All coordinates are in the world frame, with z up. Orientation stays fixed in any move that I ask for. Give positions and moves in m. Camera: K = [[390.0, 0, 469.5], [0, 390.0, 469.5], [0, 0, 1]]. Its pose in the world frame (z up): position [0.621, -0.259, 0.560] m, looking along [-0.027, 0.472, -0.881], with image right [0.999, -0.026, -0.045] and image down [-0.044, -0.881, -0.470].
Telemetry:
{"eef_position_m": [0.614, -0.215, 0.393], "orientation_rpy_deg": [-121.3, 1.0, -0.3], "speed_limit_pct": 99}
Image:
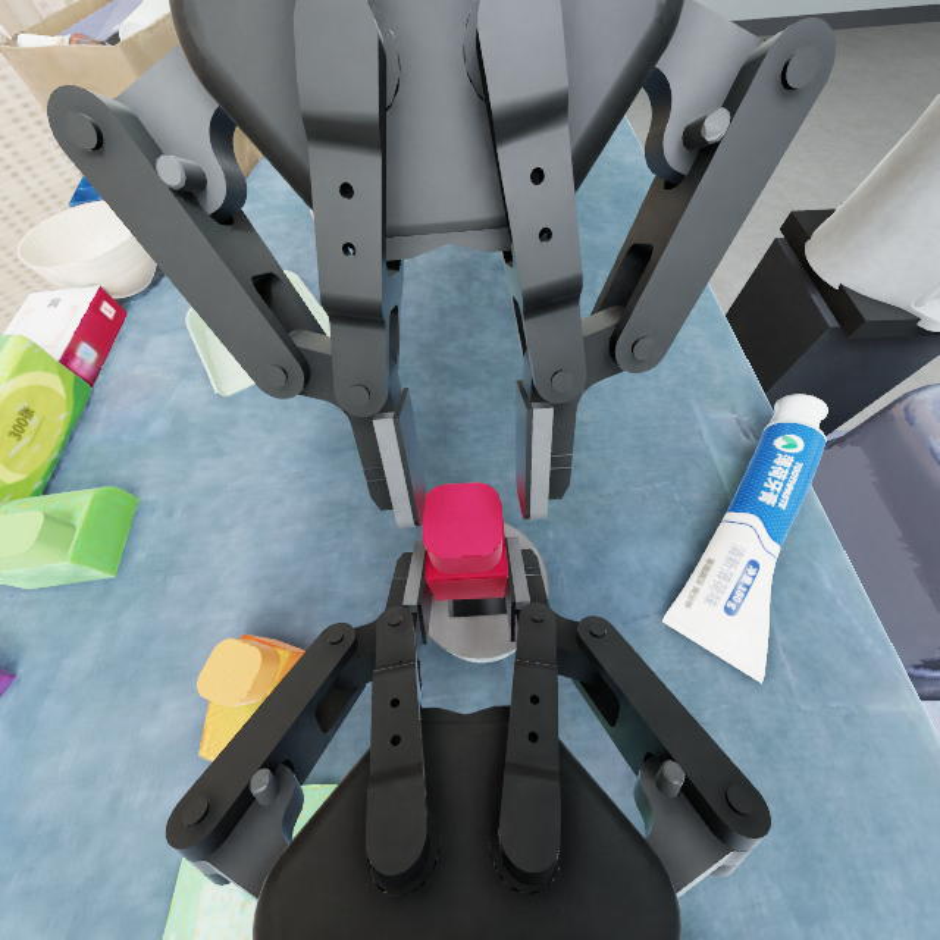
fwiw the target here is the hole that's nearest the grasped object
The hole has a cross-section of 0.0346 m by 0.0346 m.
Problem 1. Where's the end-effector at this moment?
[0.614, -0.215, 0.393]
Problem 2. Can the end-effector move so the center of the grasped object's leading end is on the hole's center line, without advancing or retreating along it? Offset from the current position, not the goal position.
[0.004, -0.001, 0.000]
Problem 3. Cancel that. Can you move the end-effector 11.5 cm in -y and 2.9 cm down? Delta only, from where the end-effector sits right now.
[0.000, -0.115, -0.029]
